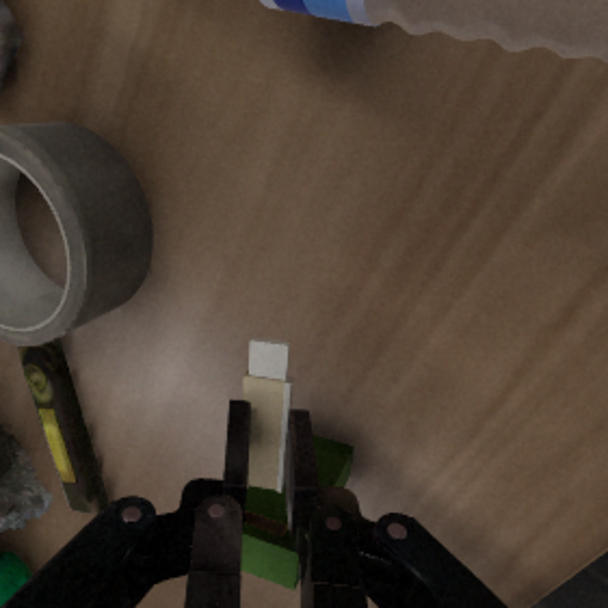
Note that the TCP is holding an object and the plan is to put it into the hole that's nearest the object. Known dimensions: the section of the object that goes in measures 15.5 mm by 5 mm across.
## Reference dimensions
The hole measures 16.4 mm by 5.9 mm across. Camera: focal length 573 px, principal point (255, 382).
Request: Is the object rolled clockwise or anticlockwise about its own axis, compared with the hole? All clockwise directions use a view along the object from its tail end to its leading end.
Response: anticlockwise
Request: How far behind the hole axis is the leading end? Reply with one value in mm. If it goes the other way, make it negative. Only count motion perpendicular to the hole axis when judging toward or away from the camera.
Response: -4.1
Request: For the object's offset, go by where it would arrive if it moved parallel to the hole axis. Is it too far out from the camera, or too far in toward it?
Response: Too far in toward the camera, 4.1 mm.
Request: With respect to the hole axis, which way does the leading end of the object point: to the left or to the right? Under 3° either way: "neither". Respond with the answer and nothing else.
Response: neither
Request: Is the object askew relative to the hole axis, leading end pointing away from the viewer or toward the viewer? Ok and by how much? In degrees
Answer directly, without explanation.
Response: away, 1°
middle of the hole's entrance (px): (263, 523)
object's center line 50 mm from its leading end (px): (268, 357)
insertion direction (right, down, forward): [-0.06, 0.88, 0.47]
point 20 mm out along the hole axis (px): (267, 480)
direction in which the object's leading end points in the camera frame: [-0.04, 0.87, 0.49]
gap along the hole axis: 21.1 mm
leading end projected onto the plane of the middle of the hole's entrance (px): (257, 530)
